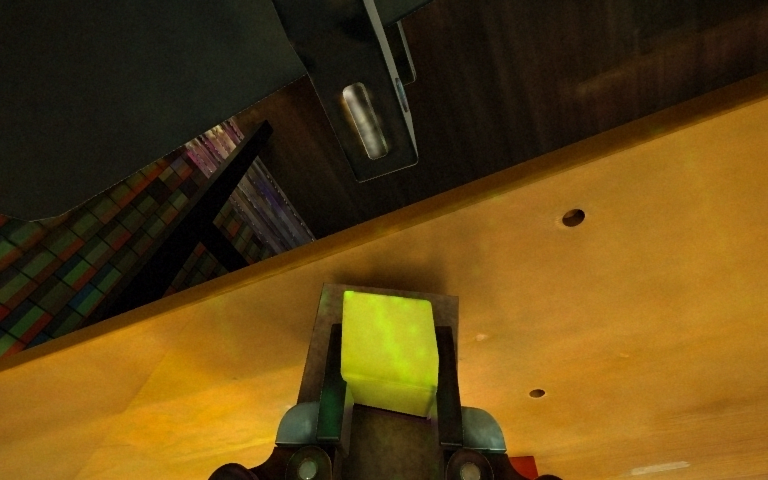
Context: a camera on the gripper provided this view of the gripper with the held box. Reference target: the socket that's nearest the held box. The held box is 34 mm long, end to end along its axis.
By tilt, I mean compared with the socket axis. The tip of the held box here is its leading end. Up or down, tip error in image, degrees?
Down 4°

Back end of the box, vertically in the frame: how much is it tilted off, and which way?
4°, up

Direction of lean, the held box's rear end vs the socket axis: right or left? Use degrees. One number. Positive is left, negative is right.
1

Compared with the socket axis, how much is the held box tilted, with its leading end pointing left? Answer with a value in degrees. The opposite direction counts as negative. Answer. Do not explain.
-1

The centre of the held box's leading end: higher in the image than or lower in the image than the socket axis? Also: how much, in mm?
0 mm

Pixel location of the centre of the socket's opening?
(389, 371)

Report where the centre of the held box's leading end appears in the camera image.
(388, 371)

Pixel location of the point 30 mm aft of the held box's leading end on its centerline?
(387, 341)

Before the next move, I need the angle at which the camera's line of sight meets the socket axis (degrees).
13 deg

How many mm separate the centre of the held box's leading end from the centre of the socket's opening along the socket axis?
Can't tell exactly from nearly end-on: probably 0 to 8 mm. A side view would help.

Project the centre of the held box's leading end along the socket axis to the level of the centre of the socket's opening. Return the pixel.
(388, 372)

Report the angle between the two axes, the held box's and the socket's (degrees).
4 deg
